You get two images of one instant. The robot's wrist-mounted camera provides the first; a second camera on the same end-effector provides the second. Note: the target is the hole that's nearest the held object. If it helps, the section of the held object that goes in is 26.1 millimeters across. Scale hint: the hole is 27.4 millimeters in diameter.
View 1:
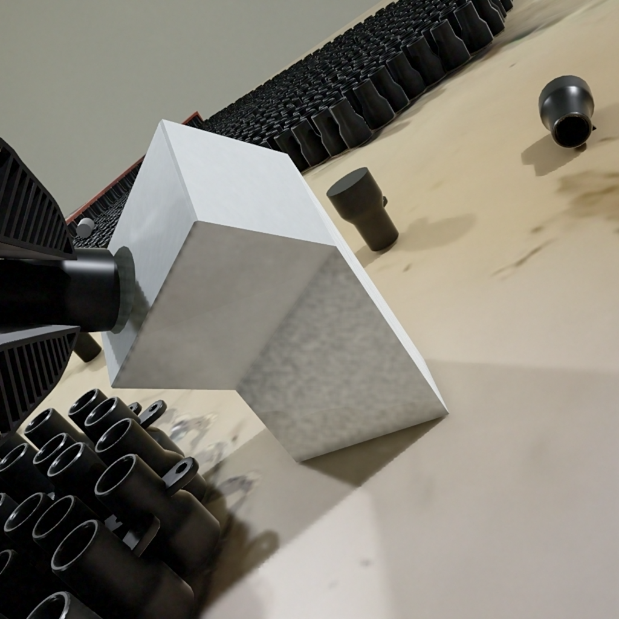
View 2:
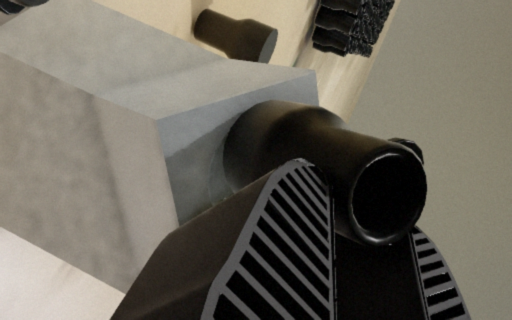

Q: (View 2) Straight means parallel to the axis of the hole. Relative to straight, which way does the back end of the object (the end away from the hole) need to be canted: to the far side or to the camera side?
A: Far side
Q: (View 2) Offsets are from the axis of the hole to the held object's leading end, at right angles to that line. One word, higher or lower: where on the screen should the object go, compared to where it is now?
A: lower
